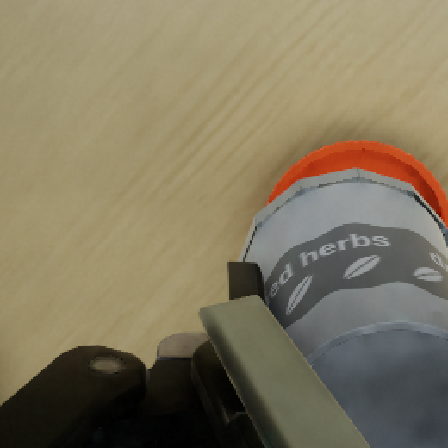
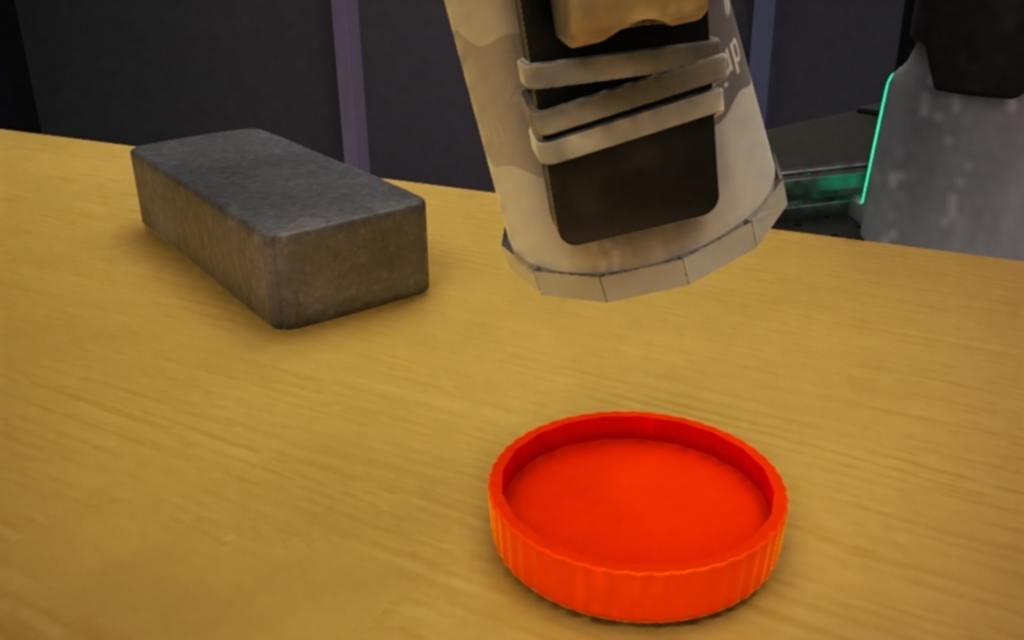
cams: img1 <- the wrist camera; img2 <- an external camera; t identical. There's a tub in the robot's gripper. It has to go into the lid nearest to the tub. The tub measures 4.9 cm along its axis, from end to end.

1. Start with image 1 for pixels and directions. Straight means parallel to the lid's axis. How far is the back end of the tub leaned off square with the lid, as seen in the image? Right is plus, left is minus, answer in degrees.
6.7°
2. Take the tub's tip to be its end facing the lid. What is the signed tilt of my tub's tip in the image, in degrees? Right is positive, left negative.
-6.7°
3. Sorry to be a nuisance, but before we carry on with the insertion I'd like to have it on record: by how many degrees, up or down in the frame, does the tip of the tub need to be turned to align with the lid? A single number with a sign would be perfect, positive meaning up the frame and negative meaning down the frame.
-18.7°
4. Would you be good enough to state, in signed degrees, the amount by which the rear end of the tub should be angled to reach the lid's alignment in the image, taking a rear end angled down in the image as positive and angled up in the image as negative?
-18.7°
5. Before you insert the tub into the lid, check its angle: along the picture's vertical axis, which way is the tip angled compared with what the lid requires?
Up
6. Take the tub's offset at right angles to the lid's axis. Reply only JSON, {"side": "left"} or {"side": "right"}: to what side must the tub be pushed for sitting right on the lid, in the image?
{"side": "right"}
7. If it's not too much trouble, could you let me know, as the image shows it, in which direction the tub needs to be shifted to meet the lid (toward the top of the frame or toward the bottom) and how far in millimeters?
Toward the bottom of the frame, 1.3 mm
